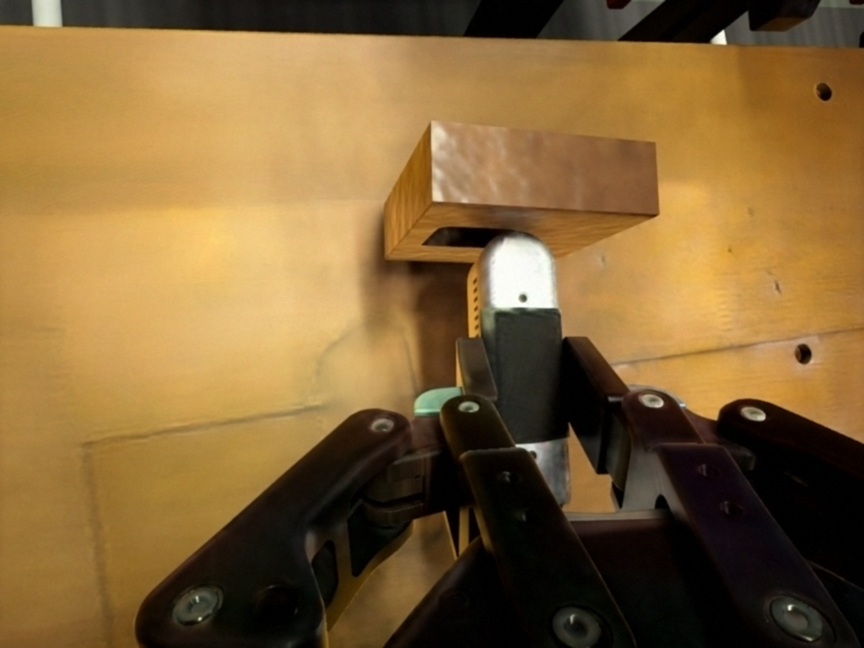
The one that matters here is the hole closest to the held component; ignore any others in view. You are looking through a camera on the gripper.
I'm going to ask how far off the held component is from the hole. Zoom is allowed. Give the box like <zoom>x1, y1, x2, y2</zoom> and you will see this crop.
<zoom>360, 150, 690, 480</zoom>
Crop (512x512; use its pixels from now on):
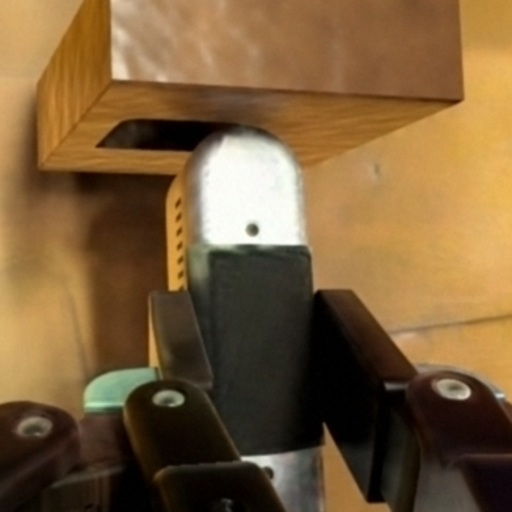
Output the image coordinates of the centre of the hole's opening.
(167, 136)
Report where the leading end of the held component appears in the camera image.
(229, 140)
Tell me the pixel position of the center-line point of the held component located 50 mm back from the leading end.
(243, 387)
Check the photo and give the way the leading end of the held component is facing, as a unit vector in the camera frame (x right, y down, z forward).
[-0.03, -0.98, 0.18]
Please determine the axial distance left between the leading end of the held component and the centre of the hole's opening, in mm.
2.1 mm
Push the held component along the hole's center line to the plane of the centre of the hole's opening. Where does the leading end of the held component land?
(229, 130)
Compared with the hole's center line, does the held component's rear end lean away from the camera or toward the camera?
Toward
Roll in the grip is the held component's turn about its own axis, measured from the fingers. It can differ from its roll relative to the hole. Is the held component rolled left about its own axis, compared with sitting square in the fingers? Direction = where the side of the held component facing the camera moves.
No
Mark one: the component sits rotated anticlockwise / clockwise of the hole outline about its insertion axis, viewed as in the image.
anticlockwise
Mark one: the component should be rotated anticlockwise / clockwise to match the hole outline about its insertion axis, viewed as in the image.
clockwise
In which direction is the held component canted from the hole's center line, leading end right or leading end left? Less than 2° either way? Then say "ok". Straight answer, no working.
ok
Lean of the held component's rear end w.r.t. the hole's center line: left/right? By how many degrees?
Right, 1.0°
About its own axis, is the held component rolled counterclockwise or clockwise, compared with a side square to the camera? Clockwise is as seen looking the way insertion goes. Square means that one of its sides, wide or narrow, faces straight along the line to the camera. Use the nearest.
Clockwise
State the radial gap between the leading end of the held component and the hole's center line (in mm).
13.1 mm
